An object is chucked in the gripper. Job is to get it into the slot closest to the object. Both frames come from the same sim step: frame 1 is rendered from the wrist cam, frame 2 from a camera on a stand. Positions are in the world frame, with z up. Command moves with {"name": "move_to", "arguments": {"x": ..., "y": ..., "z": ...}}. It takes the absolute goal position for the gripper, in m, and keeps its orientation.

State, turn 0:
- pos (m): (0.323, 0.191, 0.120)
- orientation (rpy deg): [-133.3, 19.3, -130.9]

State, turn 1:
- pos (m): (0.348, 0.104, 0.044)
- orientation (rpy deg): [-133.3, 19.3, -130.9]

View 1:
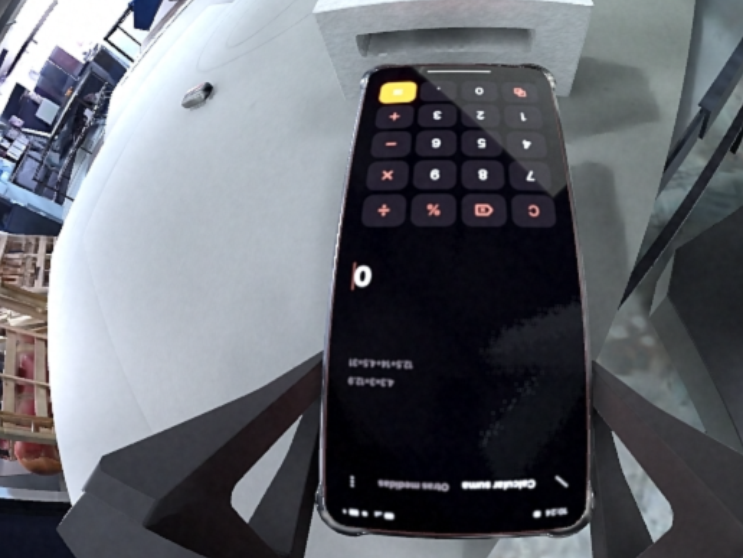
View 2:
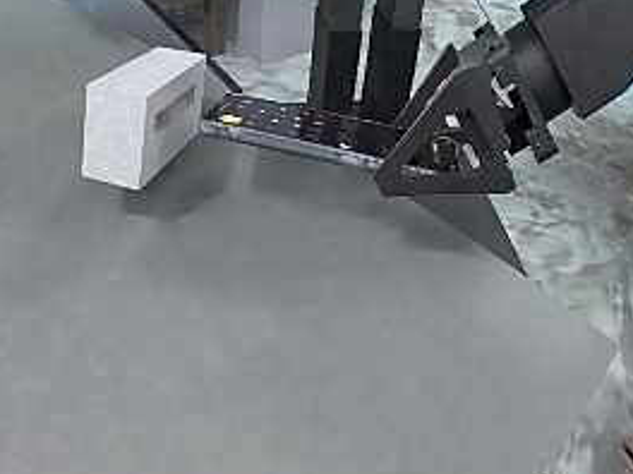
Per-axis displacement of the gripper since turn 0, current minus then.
(0.025, -0.087, -0.076)
